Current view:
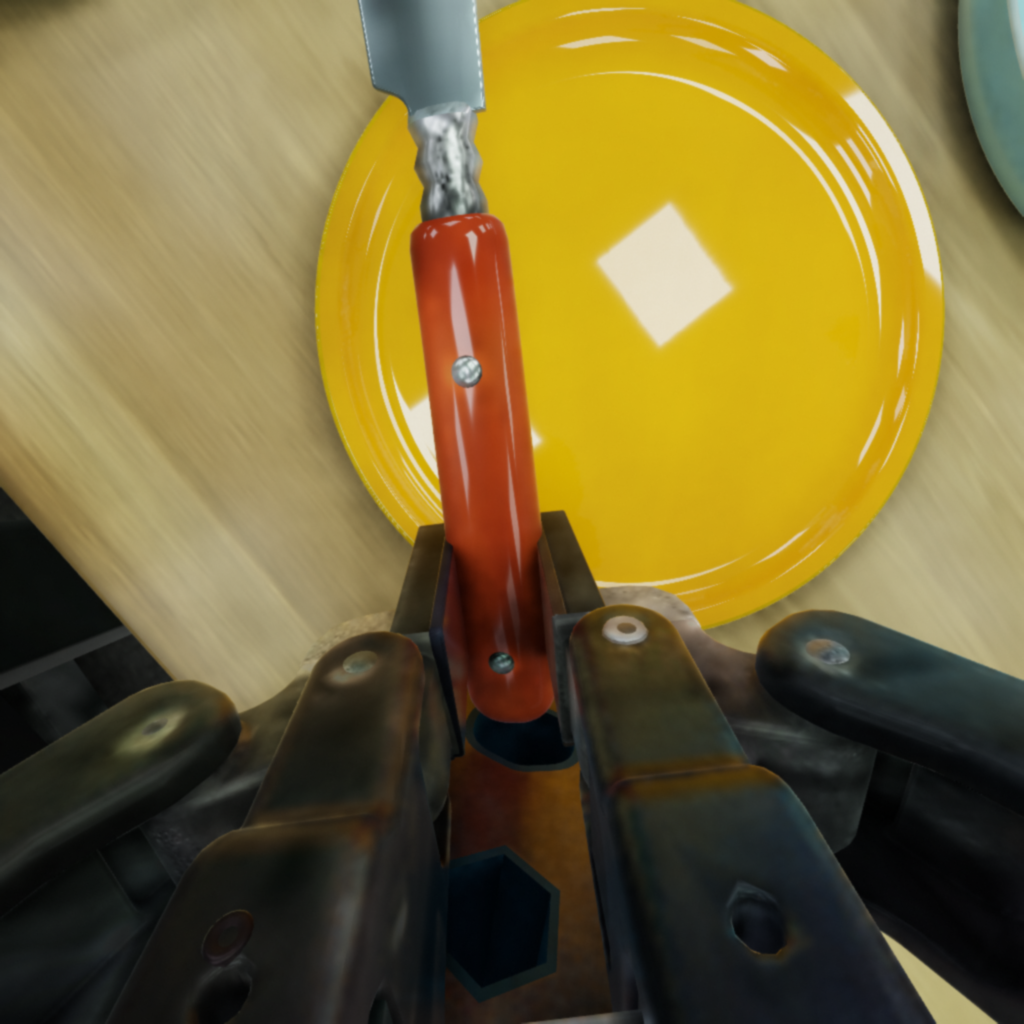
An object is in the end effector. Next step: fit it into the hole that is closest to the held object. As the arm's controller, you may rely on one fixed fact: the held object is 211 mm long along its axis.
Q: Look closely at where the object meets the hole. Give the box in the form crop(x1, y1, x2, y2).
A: crop(310, 430, 740, 860)
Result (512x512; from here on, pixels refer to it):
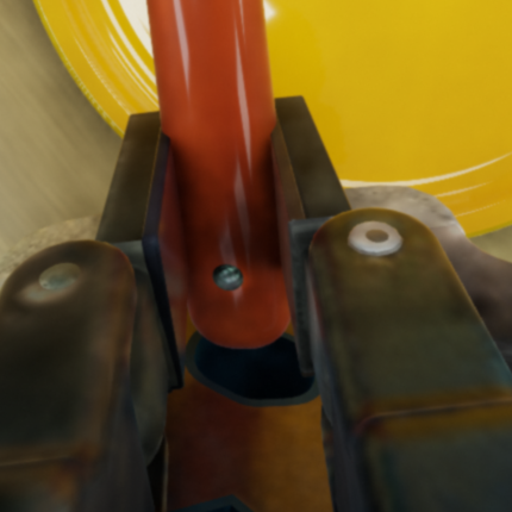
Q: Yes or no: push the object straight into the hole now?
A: No. Tilt the object's tail end 13 degrees to the right and 4 degrees further from the camera, pivoting on its leading end. Move the object 2.2 mm to the right and 2.0 mm nearer to the camera. Then slide it straight in.
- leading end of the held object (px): (245, 338)
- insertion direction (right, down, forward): [-0.13, 0.95, 0.28]
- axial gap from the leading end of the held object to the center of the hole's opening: 2.2 mm
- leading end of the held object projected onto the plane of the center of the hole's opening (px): (243, 349)
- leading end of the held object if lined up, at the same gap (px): (256, 349)
